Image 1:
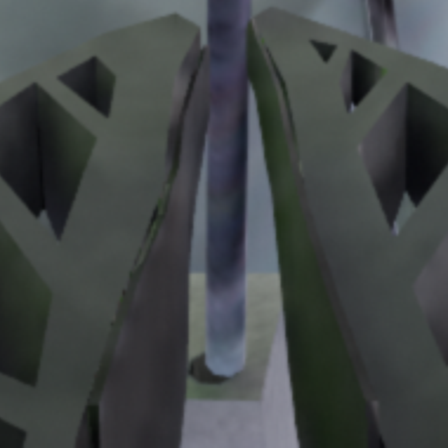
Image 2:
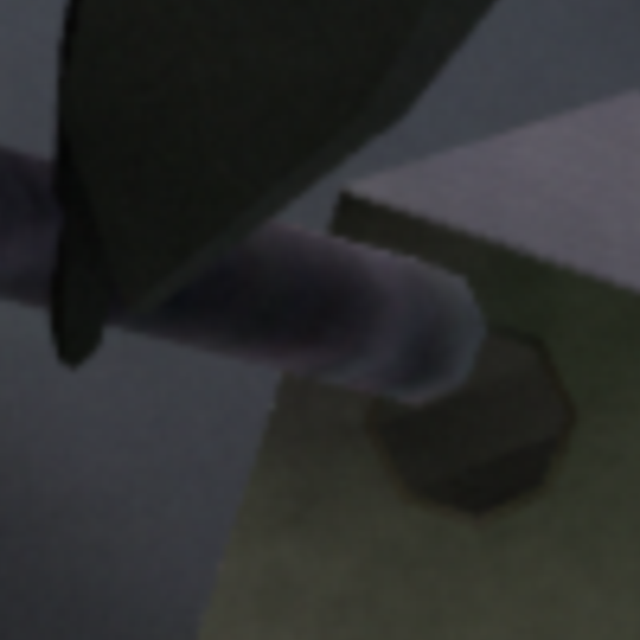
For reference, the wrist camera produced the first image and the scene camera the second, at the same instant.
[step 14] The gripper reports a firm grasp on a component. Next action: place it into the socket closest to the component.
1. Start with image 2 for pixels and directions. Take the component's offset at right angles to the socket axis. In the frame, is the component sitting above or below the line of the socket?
Above

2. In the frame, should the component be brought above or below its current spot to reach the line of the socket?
Below

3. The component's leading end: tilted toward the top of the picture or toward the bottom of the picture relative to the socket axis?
Down

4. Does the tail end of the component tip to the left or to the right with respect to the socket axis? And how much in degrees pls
5° left
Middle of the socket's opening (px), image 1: (214, 366)
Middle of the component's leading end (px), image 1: (225, 360)
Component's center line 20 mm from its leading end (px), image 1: (227, 215)
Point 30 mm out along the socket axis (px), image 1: (187, 130)
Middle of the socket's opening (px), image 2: (470, 419)
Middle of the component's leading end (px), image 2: (415, 332)
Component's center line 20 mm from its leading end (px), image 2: (217, 279)
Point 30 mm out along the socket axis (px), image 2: (251, 503)
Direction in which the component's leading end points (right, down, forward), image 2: [0.45, 0.04, 0.89]
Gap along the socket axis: 3 mm
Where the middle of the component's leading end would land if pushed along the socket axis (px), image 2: (434, 325)
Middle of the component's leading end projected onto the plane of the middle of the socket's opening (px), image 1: (227, 381)

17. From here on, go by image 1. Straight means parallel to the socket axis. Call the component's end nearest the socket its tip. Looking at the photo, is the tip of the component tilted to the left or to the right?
To the left.

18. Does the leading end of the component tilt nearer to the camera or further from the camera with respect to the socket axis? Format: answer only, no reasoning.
Further

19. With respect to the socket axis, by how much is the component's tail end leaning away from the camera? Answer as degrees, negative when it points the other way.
-9
